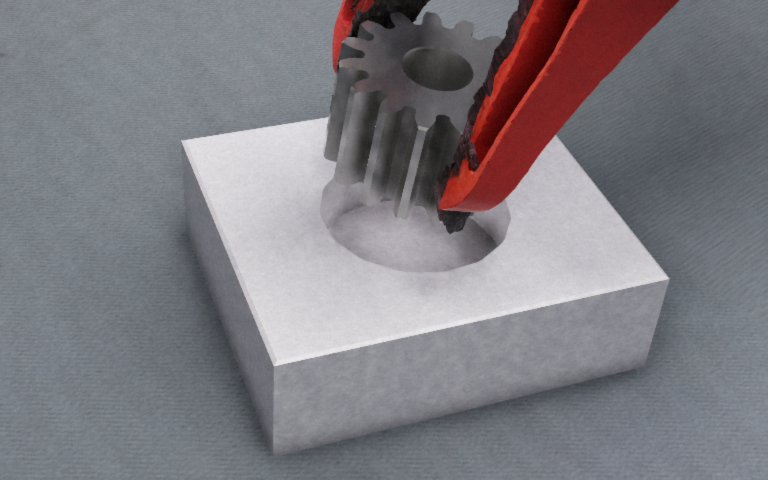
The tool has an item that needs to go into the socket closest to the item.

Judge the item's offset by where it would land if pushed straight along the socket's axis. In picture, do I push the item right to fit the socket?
Yes

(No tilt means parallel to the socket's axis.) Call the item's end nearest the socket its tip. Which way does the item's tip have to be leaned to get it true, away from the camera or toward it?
Toward

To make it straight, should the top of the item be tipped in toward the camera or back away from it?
It should be tipped 3 degrees back away from the camera.

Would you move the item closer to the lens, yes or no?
No

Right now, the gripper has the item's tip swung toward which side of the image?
Left

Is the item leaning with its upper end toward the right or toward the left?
Its upper end is leaning toward the right.
